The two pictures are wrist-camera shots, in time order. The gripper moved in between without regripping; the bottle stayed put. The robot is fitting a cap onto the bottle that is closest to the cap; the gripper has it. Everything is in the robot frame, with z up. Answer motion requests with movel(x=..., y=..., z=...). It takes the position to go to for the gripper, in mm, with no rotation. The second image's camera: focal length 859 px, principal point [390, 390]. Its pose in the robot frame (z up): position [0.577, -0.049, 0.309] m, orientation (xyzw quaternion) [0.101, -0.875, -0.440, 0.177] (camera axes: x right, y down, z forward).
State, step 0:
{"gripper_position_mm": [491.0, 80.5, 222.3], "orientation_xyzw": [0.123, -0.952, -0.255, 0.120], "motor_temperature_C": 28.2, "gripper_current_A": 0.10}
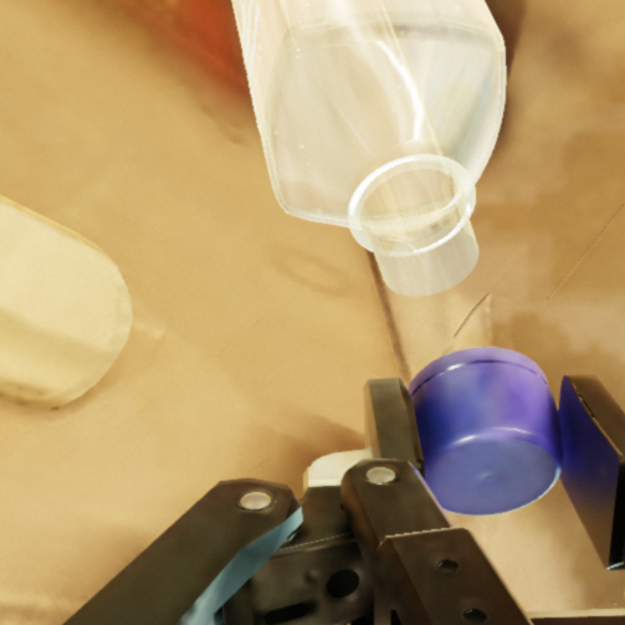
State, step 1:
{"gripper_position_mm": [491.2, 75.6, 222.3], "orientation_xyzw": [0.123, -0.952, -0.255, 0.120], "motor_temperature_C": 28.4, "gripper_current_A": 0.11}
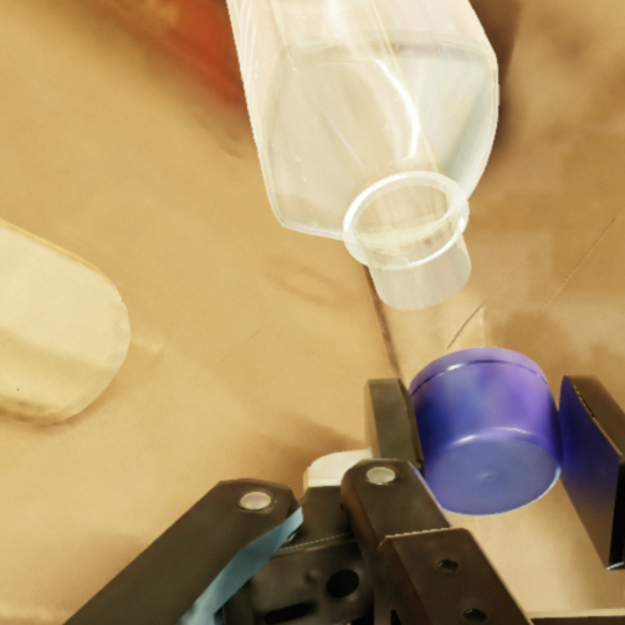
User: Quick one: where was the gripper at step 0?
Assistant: [491.0, 80.5, 222.3]
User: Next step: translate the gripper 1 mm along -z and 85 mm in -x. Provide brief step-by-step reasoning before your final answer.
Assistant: Now at [491.2, 75.6, 222.3]
Move by [-85.0, 0.0, -1.0]
x: 491.2 - 85.0 = 406.2
y: 75.6 + 0.0 = 75.6
z: 222.3 - 1.0 = 221.3
=> movel(x=406.2, y=75.6, z=221.3)
